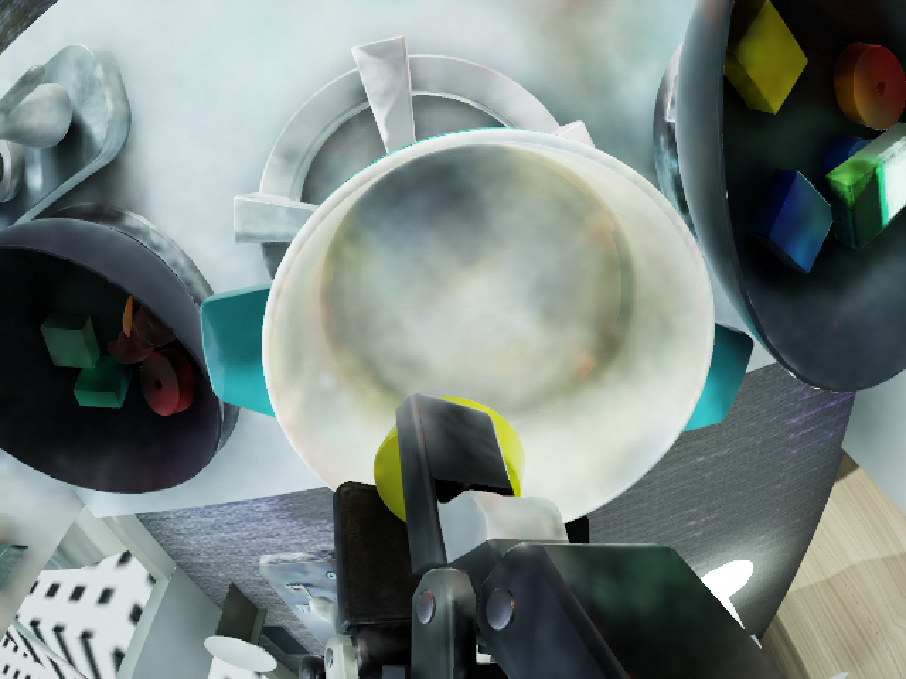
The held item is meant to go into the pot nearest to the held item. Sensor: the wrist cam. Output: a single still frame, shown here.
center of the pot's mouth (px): x=501, y=384
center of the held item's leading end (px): x=456, y=457
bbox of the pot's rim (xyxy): [271, 142, 707, 536]
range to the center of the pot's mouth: 11.7 cm
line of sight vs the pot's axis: 32.5 degrees
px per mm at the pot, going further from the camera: 3.3
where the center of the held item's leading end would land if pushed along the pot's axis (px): x=455, y=443
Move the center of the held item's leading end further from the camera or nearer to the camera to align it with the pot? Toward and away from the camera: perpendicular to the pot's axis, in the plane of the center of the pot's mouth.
nearer
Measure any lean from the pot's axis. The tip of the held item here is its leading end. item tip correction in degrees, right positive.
-15.0
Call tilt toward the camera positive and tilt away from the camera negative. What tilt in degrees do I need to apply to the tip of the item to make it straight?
+6.5°
